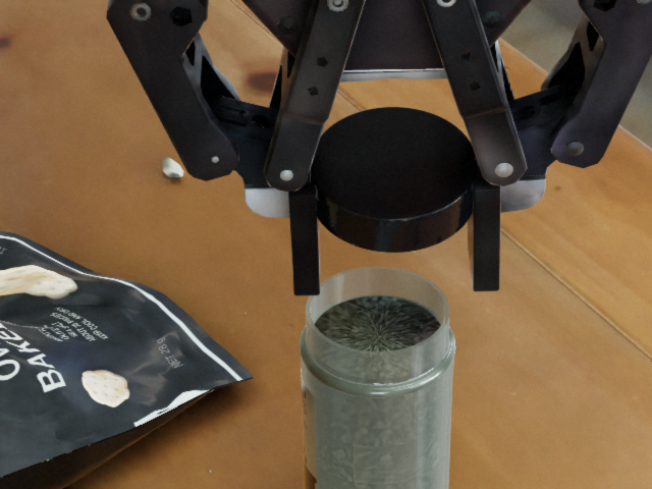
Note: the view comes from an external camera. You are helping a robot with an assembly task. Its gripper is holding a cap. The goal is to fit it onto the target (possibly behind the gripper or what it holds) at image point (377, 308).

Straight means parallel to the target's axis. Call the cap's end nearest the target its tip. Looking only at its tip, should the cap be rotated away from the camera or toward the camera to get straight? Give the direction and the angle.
Toward the camera, 9.4°
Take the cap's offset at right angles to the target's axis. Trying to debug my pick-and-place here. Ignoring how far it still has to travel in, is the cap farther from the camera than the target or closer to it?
Farther
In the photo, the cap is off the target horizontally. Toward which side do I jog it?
The left side
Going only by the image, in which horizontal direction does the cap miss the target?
Rightward
